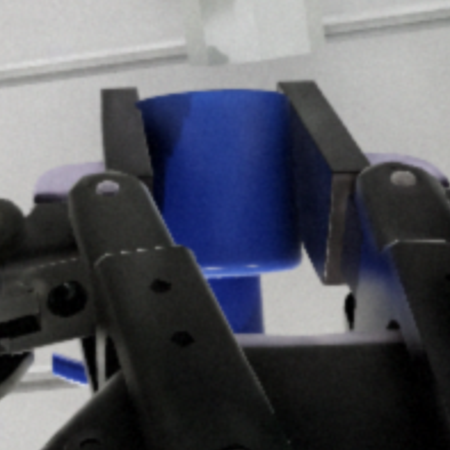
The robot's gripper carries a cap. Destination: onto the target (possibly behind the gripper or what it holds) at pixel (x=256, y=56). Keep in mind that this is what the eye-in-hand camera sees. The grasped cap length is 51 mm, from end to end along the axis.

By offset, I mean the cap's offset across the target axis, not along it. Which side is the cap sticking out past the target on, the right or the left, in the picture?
left
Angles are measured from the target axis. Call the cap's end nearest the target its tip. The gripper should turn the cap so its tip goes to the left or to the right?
So the tip goes to the left.
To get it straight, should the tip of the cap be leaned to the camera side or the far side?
Lean it 14° to the camera side.
